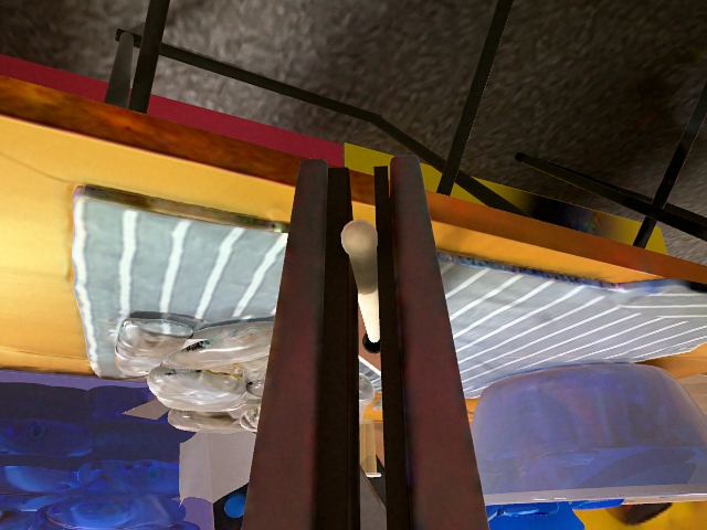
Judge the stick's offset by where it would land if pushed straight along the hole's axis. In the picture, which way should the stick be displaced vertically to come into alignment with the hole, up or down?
Down

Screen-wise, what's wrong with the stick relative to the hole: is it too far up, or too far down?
It's too far up on the screen.
